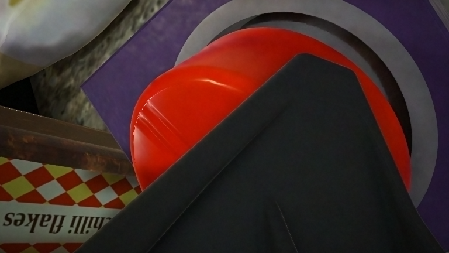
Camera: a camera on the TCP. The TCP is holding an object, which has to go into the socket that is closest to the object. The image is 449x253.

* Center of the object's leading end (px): (282, 148)
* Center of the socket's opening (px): (284, 133)
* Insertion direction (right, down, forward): [0.46, -0.32, 0.82]
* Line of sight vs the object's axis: 43°
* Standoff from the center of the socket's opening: 6.9 mm
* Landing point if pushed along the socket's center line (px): (292, 137)
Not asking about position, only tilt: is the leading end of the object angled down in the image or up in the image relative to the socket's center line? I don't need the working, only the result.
Up
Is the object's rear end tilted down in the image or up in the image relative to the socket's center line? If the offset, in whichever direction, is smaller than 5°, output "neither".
Down
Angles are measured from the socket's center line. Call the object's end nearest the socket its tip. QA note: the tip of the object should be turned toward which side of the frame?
Left
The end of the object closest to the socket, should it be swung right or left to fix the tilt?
It should be swung left.
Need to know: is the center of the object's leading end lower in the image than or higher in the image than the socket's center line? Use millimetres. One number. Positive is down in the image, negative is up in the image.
+0.6
